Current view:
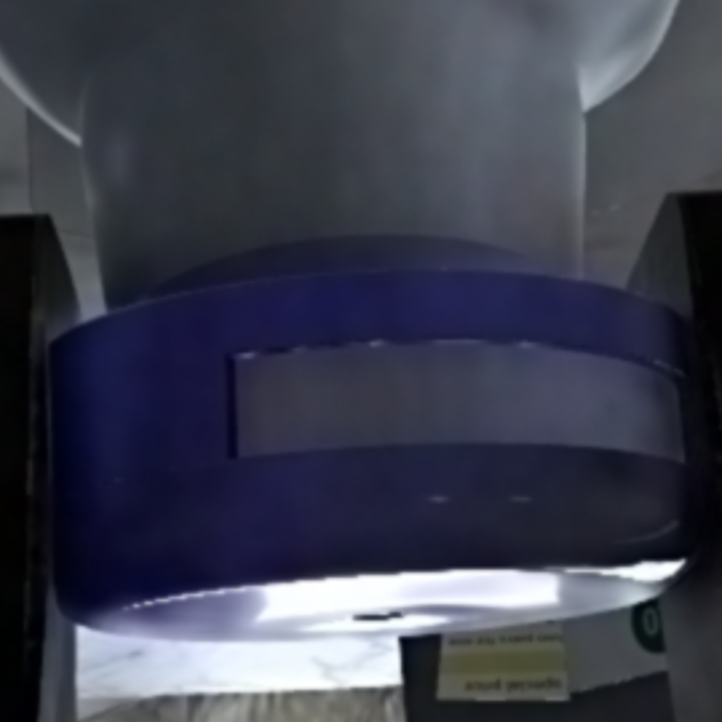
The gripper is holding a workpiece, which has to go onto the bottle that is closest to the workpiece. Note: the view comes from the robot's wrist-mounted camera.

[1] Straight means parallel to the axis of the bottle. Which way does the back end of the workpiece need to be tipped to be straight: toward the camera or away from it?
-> The back end needs to be tipped toward the camera.
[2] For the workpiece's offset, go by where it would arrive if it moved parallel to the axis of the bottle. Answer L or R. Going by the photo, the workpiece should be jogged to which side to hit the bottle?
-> L
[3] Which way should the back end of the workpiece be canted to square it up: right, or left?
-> It should be canted right.
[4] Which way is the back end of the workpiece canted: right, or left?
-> It's canted left.
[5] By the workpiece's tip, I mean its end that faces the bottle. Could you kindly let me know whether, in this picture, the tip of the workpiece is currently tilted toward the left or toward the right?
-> The tip is tilted toward the right.
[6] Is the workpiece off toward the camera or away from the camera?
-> toward the camera
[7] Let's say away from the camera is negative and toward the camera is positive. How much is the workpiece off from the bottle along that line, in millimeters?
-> +5 mm
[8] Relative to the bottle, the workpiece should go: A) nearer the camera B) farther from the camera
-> B
